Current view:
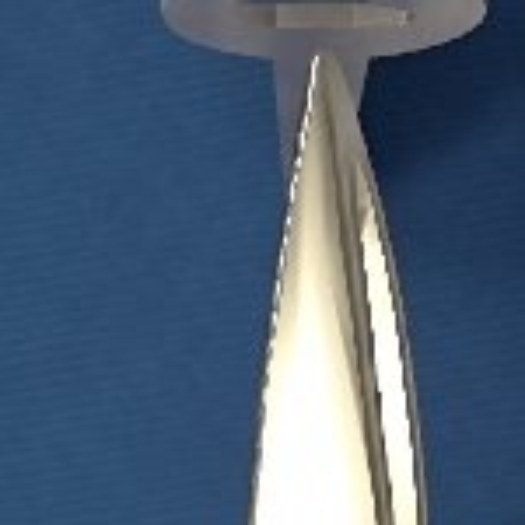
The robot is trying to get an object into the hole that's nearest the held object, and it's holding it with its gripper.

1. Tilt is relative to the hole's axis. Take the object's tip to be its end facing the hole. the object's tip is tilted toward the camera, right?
yes
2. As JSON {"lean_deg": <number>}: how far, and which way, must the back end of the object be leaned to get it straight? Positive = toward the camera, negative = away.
{"lean_deg": 8}
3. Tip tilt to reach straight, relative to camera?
8° away from the camera.
